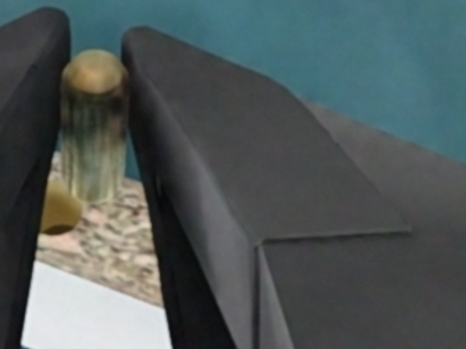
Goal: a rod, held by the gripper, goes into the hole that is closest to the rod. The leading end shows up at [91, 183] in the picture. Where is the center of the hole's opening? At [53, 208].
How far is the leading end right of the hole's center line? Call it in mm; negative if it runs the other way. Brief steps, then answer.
Leading end at [91, 183], hole at [53, 208]
Gap along the axis ≈ 16.2 mm
Pushed straight in, it lands at [98, 227]
Its miss has a component of 40.4 px right
Scale that way ≈ 7.39 px/mm
Offset = 40.4 / 7.39 = 5.5 mm
Answer: 5.5

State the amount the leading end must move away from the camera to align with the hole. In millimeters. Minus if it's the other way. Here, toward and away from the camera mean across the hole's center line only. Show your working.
Leading end at [91, 183], hole at [53, 208]
Gap along the axis ≈ 16.2 mm
Pushed straight in, it lands at [98, 227]
Its miss has a component of 26.9 px closer to the camera
Scale that way ≈ 6.99 px/mm
Offset = 26.9 / 6.99 = 3.8 mm
Answer: 3.8

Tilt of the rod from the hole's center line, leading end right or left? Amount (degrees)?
Left, 5°

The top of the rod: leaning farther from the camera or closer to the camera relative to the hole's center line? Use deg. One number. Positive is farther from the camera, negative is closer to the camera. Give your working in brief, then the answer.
Leading end at [91, 183]
20 mm back along its center line: [94, 93]
If it were straight, that would be at [82, 118]
The difference has a component of 22.6 px farther from the camera
At about 8.05 px/mm, that's 22.6 / 8.05 = 2.8 mm
Its top leans asin(2.8 / 20) = 8° that way, so its leading end points closer to the camera
Answer: 8
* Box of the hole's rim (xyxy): [23, 180, 83, 236]
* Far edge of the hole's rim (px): [48, 181]
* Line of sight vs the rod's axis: 30°
